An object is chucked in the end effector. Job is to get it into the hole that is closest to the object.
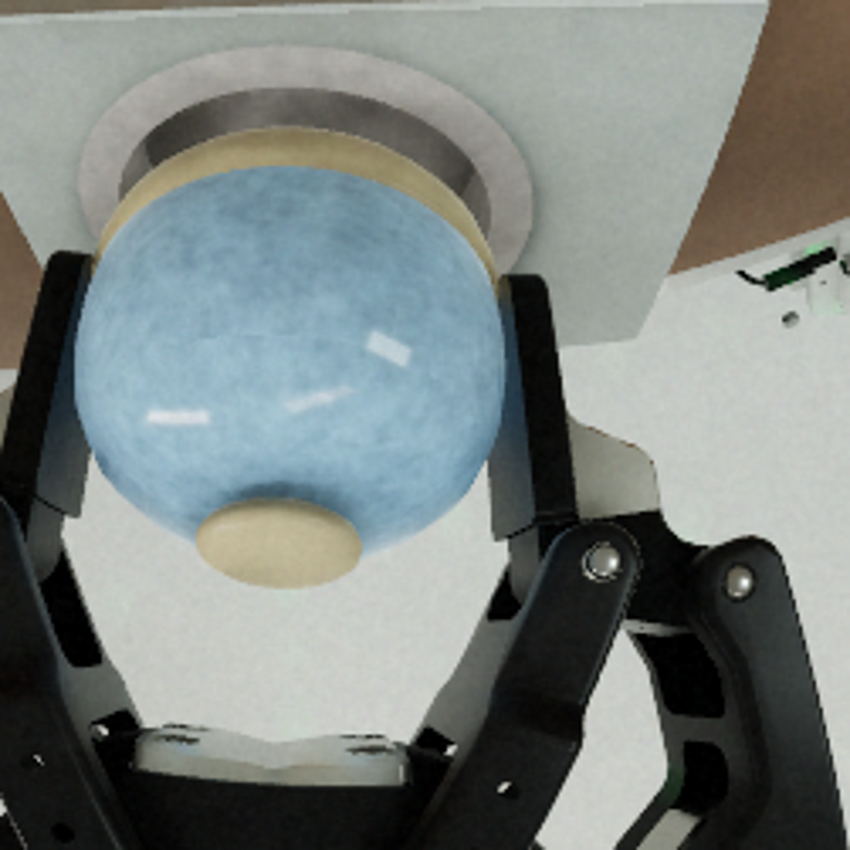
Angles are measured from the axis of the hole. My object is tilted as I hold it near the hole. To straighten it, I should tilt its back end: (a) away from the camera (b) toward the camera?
a

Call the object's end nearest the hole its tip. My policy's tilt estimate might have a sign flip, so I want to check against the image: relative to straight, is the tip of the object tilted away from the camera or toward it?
The tip is tilted away from the camera.

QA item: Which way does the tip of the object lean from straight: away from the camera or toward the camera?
The tip leans 15° away from the camera.
